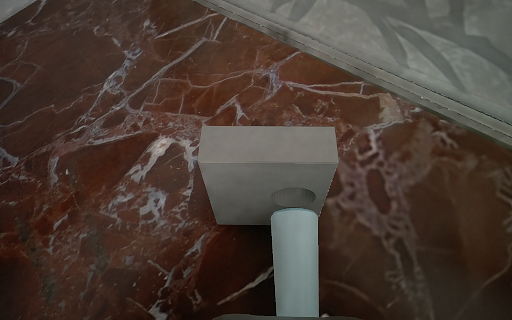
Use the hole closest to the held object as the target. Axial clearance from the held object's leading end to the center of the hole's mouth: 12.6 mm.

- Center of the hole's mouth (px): [293, 197]
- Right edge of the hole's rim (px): [316, 197]
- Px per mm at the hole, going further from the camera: 0.7
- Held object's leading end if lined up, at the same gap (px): [293, 216]
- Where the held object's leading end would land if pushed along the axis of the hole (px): [293, 193]
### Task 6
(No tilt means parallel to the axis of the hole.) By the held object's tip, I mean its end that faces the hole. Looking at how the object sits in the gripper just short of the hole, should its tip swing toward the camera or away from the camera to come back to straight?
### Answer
Its tip should swing 5.6° away from the camera.
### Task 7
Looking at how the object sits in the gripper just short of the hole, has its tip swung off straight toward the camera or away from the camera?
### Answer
Its tip has swung 5.6° toward the camera.
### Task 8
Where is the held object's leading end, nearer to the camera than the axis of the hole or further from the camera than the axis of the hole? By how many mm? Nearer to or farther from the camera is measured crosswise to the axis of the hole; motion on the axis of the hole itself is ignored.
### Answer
6.0 mm nearer
